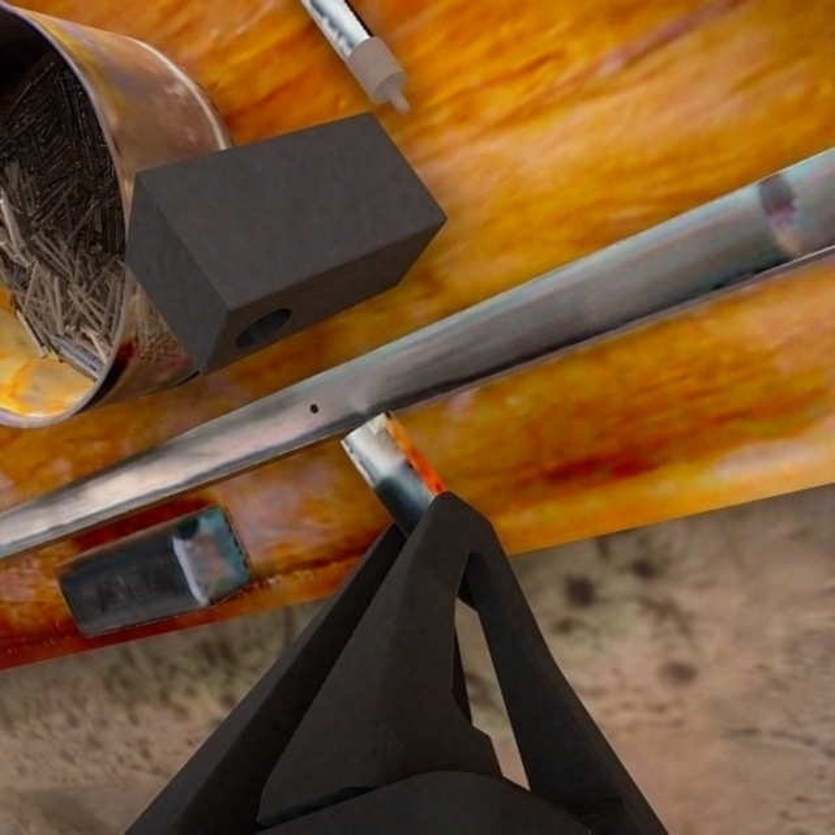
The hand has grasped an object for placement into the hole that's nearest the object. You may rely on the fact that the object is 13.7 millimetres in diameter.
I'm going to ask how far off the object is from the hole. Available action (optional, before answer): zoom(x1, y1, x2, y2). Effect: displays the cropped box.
zoom(140, 210, 480, 550)
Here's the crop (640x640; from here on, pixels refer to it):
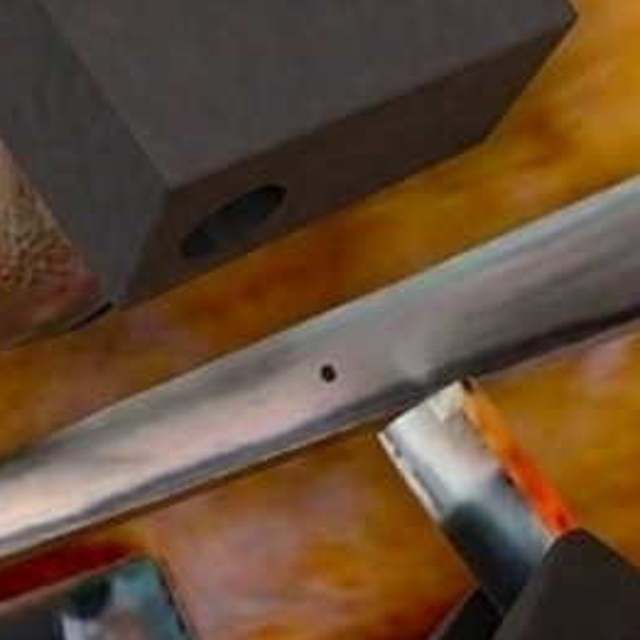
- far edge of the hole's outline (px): [244, 236]
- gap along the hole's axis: 29 mm

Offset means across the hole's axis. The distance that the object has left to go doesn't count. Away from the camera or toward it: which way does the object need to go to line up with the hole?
toward
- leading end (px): [423, 405]
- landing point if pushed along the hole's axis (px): [283, 202]
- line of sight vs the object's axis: 83.7 degrees
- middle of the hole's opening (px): [233, 222]
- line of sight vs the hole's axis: 73.0 degrees
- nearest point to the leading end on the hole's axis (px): [377, 431]

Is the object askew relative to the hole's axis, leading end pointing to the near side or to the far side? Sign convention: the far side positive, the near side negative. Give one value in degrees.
+0.5
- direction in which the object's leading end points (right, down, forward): [-0.57, -0.82, 0.08]

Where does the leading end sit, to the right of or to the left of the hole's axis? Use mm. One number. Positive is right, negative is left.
+6

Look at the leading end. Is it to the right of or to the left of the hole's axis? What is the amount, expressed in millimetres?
right, 6 mm
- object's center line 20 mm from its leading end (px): [520, 546]
